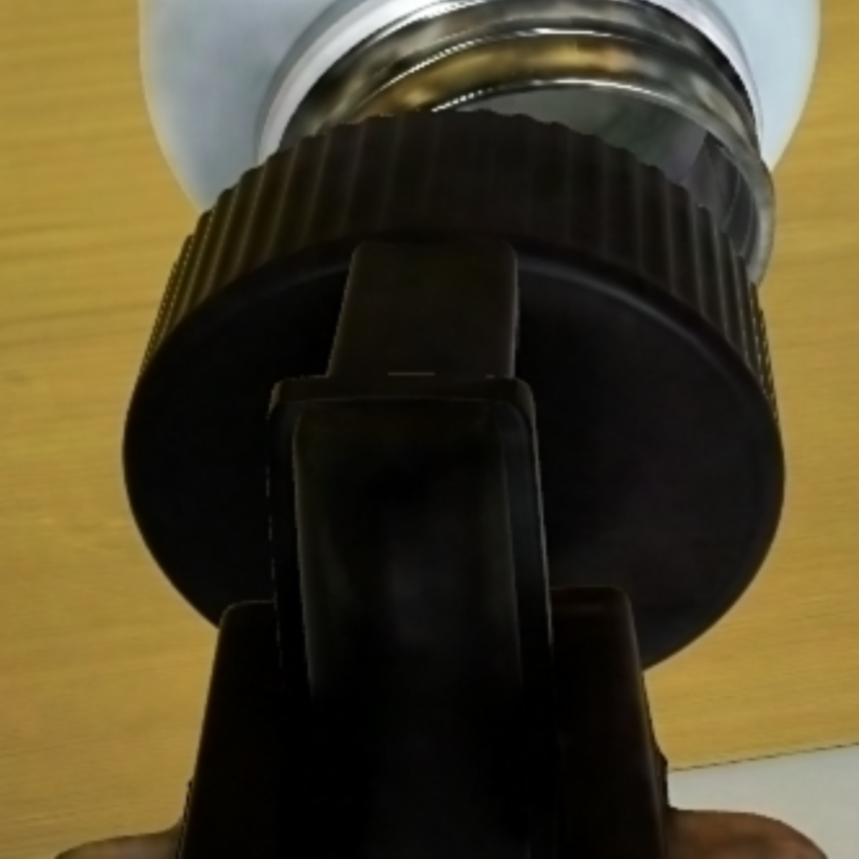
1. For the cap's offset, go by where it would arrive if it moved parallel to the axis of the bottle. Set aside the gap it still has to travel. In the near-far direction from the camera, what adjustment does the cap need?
Move it farther from the camera.
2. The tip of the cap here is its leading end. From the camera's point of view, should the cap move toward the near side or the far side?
Toward the far side.
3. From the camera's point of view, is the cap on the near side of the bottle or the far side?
The near side.
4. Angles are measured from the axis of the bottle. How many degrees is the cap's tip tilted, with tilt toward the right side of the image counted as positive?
9°
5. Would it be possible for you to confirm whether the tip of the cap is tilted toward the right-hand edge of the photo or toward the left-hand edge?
It is tilted toward the right-hand edge.
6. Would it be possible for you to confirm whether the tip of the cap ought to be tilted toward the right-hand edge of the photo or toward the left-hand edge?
It ought to be tilted toward the left-hand edge.
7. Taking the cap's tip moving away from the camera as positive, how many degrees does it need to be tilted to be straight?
-9°
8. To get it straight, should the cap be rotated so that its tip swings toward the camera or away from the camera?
Toward the camera
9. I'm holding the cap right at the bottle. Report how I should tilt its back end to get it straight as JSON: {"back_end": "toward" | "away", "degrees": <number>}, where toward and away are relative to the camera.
{"back_end": "away", "degrees": 9}
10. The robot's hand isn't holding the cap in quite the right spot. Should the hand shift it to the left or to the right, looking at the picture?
It should shift it to the right.
